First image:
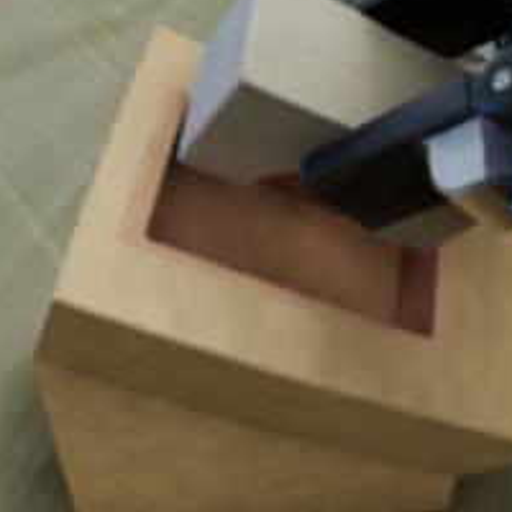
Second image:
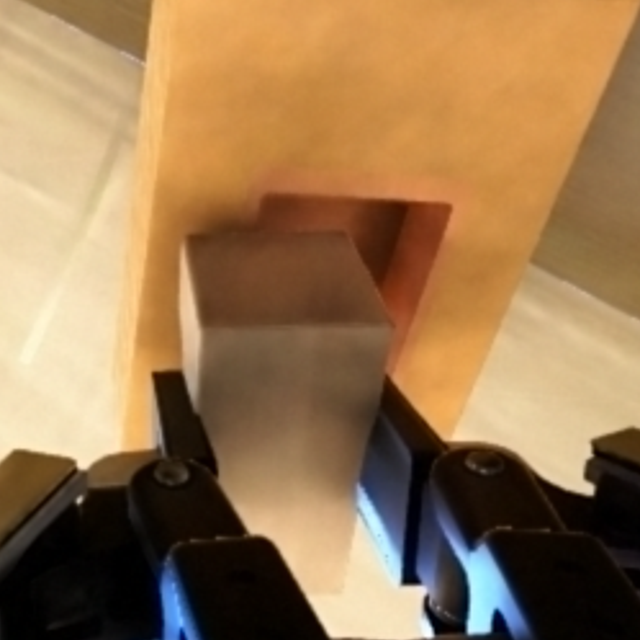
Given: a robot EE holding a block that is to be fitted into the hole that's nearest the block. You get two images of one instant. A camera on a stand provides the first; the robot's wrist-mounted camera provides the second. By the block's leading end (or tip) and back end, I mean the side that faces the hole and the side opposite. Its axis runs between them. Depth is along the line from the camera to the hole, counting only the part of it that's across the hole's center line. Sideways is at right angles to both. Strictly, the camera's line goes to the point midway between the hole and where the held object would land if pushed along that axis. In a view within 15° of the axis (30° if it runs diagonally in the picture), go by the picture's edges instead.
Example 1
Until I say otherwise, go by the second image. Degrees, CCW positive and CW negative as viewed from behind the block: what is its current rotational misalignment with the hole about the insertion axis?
5.0°
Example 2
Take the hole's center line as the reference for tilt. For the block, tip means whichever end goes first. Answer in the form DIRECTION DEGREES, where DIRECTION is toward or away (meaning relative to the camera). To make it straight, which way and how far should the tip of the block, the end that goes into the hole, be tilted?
toward 3.9
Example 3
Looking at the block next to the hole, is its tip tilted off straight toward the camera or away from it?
Its tip is tilted off away from the camera.
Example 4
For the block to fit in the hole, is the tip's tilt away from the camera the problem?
Yes
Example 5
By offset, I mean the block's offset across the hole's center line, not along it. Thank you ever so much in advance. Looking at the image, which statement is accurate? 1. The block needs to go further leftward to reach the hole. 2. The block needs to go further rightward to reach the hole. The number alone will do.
2
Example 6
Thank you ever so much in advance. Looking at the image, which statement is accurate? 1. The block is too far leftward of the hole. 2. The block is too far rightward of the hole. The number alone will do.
1
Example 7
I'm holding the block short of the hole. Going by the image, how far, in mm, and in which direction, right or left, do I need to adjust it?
13.6 mm, right
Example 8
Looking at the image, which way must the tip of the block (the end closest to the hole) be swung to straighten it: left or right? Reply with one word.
right
